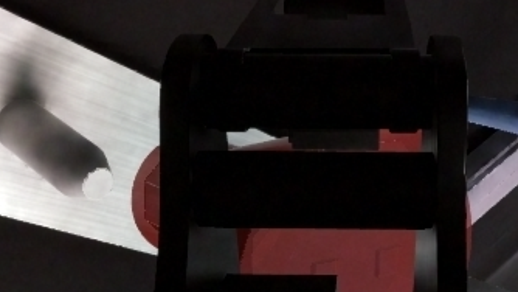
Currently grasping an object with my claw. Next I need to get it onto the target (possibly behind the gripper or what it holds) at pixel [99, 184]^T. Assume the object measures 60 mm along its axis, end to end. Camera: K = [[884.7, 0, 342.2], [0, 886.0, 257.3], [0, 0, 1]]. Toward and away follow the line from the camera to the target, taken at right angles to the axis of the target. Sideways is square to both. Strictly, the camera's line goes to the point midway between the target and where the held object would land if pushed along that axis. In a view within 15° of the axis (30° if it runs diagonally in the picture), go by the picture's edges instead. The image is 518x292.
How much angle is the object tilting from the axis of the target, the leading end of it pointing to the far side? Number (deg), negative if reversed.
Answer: 13
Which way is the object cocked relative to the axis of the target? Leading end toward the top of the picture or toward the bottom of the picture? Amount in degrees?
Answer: 6 degrees down
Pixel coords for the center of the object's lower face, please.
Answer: [186, 194]
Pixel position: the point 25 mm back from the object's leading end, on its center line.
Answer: [250, 222]
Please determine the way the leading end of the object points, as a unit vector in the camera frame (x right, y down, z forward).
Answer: [-0.63, -0.27, 0.73]
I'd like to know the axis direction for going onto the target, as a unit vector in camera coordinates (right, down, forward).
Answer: [-0.69, -0.45, 0.57]
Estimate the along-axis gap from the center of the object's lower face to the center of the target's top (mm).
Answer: 24.9
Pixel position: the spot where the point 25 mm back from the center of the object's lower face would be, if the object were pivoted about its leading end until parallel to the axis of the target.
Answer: [259, 245]
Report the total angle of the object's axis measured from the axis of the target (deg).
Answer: 14
